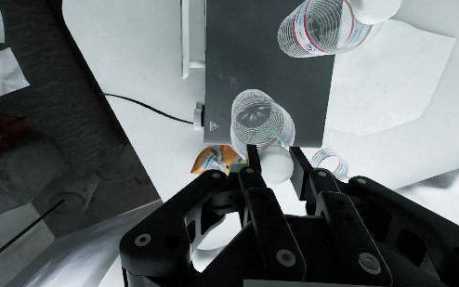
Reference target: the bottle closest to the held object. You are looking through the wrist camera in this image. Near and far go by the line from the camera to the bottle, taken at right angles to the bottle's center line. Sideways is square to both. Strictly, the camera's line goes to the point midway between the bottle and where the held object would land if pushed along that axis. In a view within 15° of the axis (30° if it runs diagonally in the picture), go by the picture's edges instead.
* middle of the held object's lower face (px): (272, 161)
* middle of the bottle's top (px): (267, 146)
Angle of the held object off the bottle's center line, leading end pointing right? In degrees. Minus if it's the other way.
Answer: 4
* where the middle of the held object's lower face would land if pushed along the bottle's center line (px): (268, 150)
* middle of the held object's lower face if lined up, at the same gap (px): (271, 156)
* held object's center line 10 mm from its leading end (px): (274, 169)
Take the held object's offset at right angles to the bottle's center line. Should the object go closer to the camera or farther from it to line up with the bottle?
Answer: Closer
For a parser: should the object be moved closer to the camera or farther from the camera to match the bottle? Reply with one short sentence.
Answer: It should be moved closer to the camera.
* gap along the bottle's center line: 20.4 mm
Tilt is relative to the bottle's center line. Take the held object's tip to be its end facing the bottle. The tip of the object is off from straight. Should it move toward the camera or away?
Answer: away
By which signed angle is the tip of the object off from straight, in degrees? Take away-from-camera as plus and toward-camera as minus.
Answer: -9°
